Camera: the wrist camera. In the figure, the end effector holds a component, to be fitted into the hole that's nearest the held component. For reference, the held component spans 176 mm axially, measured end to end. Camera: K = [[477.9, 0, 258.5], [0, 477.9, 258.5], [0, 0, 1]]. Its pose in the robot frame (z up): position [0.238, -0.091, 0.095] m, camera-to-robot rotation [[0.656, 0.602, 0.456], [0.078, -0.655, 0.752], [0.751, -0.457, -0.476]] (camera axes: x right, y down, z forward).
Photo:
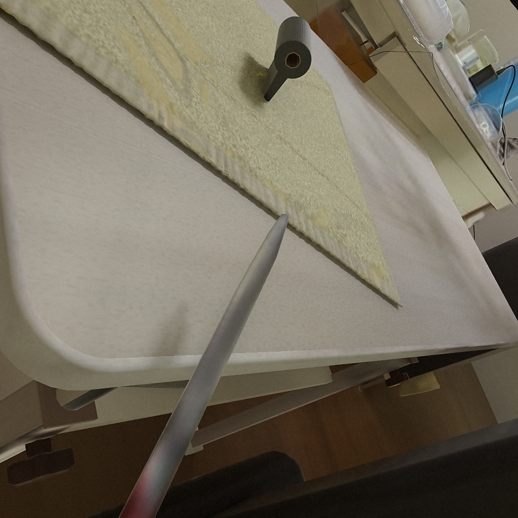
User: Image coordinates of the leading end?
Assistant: (285,216)

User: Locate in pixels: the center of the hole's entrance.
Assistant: (292,60)

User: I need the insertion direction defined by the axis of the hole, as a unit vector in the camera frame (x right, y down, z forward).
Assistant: [0.08, -0.65, 0.75]

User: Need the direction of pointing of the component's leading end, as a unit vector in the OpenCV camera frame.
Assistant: [0.35, -0.67, 0.66]

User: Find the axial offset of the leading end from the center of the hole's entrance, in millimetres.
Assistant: 155.4 mm

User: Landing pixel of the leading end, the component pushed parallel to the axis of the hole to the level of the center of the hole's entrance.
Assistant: (295,54)

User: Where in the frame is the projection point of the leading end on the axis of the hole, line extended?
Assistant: (280,224)

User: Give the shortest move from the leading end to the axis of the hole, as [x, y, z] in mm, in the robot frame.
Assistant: [1.8, 0.0, -3.2]

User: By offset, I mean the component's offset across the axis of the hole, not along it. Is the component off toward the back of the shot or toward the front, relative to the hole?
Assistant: Toward the front

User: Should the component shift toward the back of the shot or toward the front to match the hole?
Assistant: Toward the back

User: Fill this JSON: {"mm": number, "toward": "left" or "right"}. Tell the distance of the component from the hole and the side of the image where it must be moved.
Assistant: {"mm": 1.2, "toward": "left"}

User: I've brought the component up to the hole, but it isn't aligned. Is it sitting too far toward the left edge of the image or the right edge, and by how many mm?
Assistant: The right edge, 1.2 mm

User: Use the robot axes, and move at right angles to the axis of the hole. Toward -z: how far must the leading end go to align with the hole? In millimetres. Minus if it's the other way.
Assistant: 3.2

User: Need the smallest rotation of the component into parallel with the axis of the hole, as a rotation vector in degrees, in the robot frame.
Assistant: [-15, 0, 7]

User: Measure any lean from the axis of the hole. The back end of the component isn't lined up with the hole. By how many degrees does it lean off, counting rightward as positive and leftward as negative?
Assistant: -15.8°

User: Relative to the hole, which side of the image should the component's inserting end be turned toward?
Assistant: Left

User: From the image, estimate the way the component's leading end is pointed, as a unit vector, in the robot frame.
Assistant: [0.13, 0.96, 0.25]

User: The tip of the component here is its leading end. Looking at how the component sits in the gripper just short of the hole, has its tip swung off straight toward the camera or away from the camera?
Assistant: Its tip has swung 4.6° toward the camera.

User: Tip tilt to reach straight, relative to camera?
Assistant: 4.6° away from the camera.

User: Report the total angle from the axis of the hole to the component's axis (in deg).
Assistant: 16.5°
